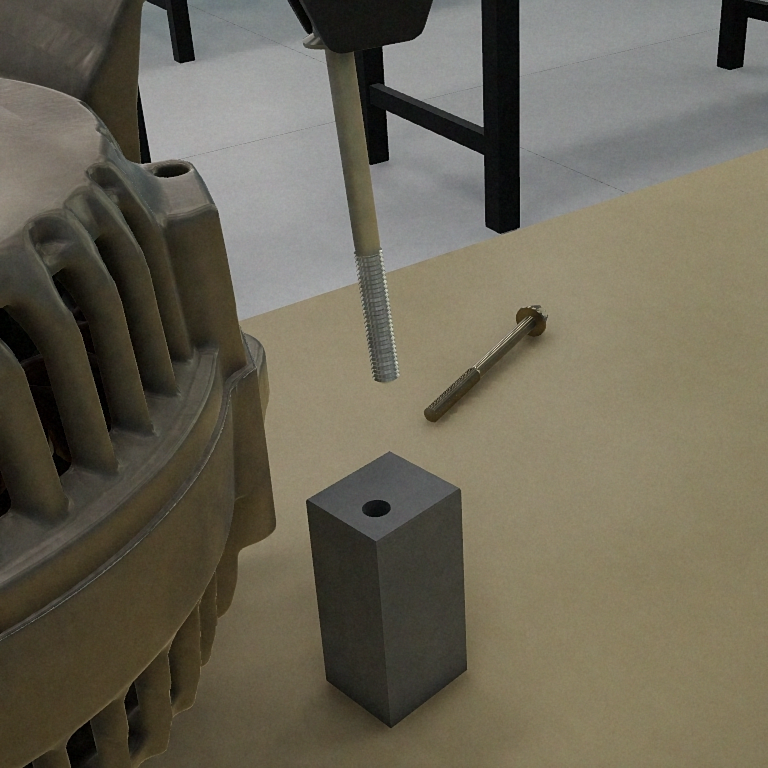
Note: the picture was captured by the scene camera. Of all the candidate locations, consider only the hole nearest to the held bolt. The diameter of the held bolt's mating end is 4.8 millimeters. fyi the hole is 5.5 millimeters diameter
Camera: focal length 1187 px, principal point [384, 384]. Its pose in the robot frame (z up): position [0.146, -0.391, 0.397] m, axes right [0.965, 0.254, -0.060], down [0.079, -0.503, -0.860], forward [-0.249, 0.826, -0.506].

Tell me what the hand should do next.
Swing the held bolt's back end 4° right, pivoting on its bottom. Shift the held bolt 4 mm left and 2 mm to the far side. Then push it straight in.

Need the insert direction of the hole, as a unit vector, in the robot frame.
[0.00, 0.00, -1.00]

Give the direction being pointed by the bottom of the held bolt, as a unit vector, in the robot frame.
[0.07, -0.01, -1.00]

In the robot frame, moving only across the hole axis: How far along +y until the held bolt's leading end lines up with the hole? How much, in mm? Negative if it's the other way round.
1

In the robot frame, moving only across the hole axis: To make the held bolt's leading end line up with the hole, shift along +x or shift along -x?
-x
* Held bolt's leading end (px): [386, 379]
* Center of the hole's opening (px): [376, 508]
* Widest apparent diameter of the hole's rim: 29 px
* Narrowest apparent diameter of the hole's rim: 17 px
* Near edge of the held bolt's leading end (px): [387, 385]
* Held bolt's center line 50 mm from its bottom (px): [345, 96]
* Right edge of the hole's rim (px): [390, 507]
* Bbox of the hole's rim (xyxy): [361, 499, 390, 517]
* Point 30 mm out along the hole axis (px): [365, 370]
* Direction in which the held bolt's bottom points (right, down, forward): [0.13, 0.87, 0.48]
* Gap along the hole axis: 29 mm
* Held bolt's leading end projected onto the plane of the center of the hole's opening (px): [395, 514]
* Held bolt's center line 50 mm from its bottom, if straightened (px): [367, 96]
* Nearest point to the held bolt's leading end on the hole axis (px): [365, 373]
